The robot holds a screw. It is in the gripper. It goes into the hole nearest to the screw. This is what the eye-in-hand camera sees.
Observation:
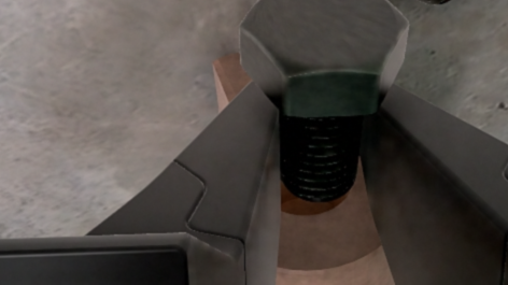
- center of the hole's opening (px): [304, 172]
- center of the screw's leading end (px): [317, 172]
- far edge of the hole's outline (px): [303, 134]
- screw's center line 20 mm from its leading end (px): [322, 88]
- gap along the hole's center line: 12.2 mm
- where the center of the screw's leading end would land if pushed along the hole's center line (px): [318, 217]

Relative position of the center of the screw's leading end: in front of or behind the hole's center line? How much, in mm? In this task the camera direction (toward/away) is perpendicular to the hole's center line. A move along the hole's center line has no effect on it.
10.1 mm in front

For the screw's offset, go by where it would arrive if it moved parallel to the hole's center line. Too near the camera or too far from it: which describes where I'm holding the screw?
Too near the camera.

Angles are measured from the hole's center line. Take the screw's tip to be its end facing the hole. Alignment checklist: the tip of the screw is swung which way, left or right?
left

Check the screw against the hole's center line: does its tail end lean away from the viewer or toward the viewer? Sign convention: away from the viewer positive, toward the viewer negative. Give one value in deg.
-1
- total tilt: 3 degrees
